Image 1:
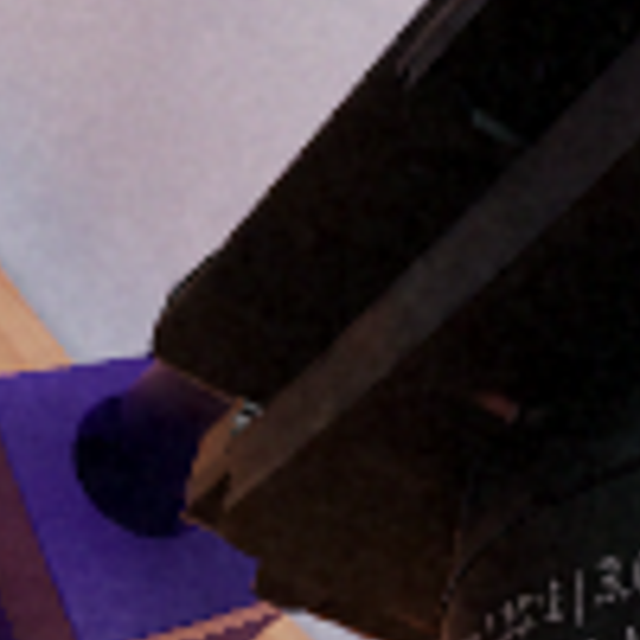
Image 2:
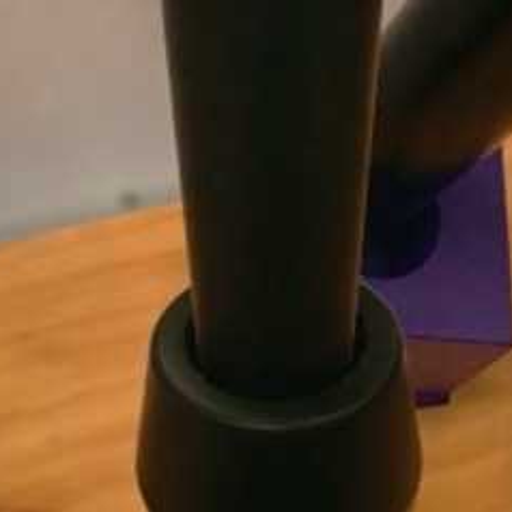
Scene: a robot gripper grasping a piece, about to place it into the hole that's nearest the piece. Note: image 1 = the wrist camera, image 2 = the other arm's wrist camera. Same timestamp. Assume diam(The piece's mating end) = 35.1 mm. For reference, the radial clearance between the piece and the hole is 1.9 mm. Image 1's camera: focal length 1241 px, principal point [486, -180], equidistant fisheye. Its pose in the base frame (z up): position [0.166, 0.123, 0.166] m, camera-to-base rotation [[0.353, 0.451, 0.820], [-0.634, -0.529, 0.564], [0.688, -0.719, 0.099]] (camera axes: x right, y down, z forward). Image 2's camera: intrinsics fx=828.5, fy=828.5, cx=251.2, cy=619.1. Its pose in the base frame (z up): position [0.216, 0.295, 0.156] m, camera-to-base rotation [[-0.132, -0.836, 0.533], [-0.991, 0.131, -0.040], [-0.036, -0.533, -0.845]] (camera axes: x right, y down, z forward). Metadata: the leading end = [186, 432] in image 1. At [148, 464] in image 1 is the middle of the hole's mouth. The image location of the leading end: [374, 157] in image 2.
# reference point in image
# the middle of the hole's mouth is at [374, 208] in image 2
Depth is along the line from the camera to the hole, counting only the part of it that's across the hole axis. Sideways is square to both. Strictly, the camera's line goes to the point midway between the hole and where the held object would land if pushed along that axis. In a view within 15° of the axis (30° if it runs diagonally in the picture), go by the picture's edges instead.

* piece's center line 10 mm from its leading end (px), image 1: [201, 421]
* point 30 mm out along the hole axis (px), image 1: [199, 419]
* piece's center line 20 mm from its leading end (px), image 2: [416, 113]
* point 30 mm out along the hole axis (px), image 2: [428, 136]
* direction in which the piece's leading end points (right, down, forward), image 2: [-0.36, -0.01, 0.93]
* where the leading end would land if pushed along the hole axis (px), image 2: [360, 177]
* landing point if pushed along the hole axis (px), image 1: [172, 445]
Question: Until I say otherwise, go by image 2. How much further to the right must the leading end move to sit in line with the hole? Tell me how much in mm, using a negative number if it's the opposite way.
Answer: +8
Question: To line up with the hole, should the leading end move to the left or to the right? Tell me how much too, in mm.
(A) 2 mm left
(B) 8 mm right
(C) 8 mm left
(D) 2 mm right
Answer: B
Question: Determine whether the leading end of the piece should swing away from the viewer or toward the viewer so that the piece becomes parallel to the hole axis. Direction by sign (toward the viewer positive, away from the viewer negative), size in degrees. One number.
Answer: +1
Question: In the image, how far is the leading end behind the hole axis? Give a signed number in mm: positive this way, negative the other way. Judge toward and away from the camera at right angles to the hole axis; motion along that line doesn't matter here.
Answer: +5
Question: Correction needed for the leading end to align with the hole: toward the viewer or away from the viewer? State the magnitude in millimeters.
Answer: toward, 5 mm
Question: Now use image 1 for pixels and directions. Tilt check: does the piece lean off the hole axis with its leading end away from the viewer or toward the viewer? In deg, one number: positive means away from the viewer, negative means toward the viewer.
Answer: +7
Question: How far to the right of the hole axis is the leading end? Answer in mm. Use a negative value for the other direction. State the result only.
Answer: 0
